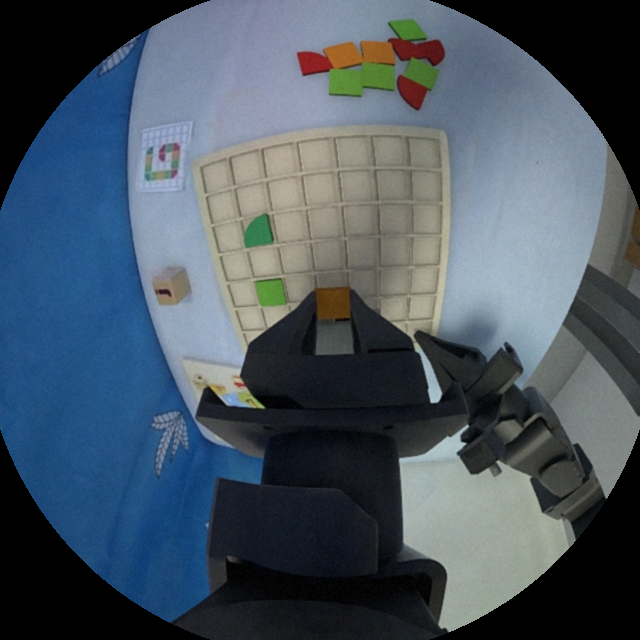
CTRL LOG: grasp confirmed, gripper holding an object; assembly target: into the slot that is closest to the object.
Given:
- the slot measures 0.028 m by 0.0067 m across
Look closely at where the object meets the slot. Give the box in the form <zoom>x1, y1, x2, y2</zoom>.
<zoom>270, 250, 380, 360</zoom>
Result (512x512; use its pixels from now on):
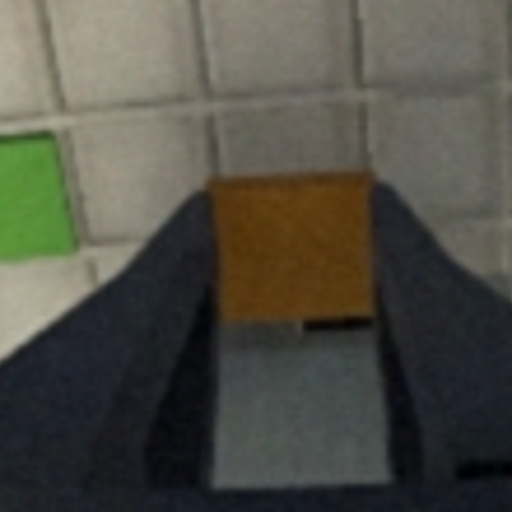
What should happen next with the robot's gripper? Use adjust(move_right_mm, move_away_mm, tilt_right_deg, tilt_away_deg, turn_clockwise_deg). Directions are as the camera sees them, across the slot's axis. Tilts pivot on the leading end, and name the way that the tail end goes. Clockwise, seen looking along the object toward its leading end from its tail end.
adjust(13.0, 6.0, -1, -1, 1)
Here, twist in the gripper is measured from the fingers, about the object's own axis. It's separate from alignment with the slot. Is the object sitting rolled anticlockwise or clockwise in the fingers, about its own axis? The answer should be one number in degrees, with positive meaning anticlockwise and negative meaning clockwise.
0
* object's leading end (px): [300, 310]
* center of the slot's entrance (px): [379, 315]
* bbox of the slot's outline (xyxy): [297, 297, 461, 333]
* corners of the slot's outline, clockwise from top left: [298, 305], [457, 297], [461, 324], [297, 333]
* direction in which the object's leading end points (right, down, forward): [0.11, 0.72, 0.69]
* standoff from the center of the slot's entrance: 8.2 mm
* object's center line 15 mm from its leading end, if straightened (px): [293, 240]
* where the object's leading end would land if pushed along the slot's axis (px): [304, 345]
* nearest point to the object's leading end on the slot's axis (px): [377, 279]
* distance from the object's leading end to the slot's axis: 14.3 mm
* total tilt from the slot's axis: 1°
